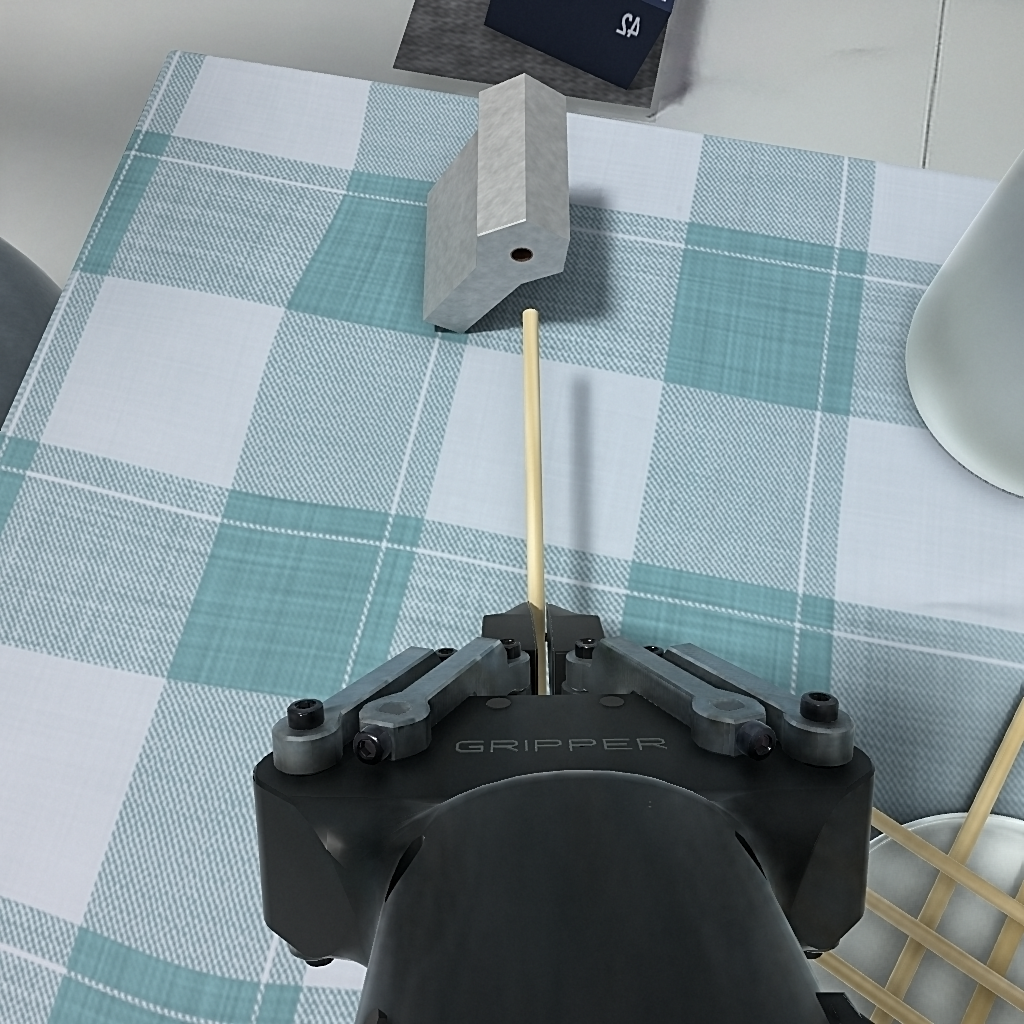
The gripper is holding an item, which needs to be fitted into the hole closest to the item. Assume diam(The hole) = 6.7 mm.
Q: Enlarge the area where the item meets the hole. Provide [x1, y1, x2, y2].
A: [440, 220, 660, 440]
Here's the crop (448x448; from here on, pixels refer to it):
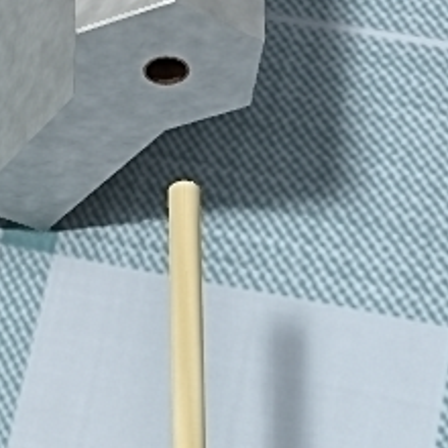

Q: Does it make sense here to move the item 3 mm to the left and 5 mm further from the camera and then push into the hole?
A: No. Tilt the item's rear end 5 degrees nearer to the camera, pivoting on its leading end. Then make that move, and push it straight in.
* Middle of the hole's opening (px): (166, 70)
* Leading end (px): (184, 186)
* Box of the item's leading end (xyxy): [168, 179, 199, 194]
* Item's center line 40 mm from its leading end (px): (188, 426)
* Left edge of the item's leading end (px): (168, 187)
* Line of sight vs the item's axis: 63 degrees
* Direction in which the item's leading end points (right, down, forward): [-0.01, -0.97, 0.23]
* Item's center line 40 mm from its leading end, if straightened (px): (186, 417)
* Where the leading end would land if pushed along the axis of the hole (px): (182, 52)
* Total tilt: 5 degrees
